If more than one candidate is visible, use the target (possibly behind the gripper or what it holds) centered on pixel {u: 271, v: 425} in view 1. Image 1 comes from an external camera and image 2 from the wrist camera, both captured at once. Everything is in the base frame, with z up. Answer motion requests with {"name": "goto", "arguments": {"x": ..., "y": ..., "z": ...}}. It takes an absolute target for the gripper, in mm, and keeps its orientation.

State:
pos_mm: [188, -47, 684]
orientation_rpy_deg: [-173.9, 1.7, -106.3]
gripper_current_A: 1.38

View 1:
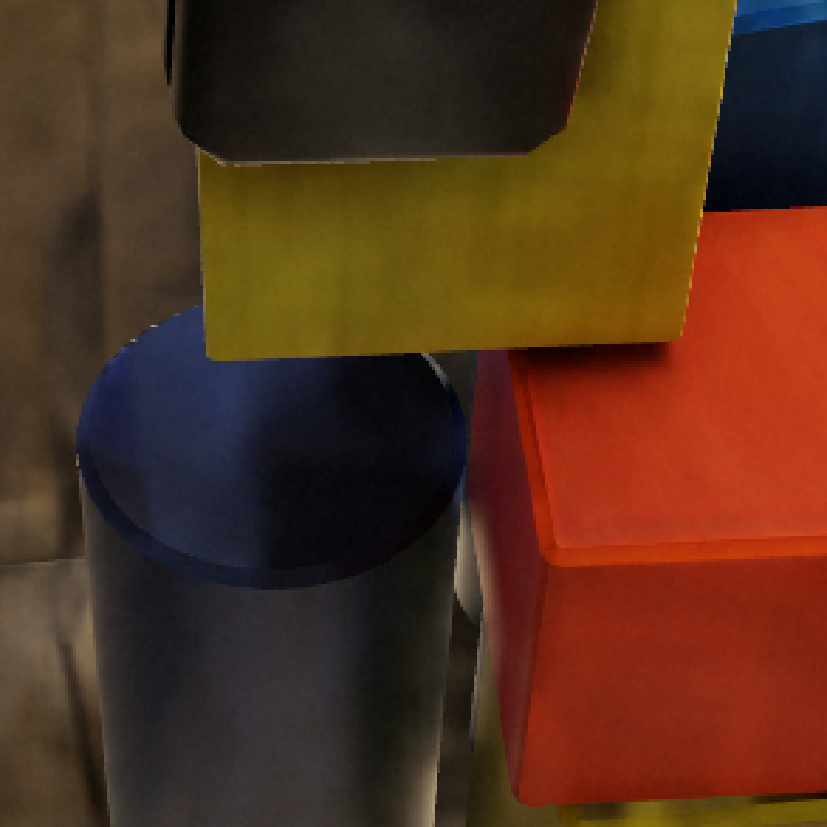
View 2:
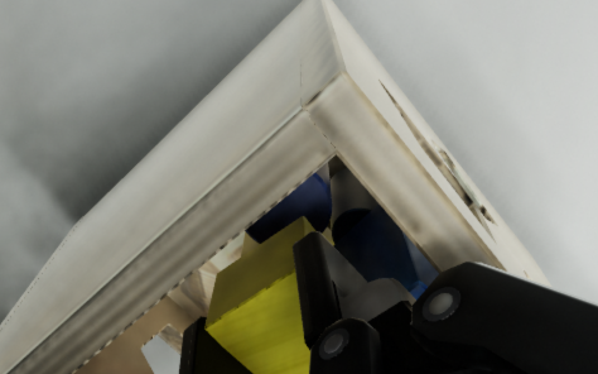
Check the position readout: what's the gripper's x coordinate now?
188 mm

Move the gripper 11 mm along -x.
{"name": "goto", "arguments": {"x": 177, "y": -47, "z": 684}}
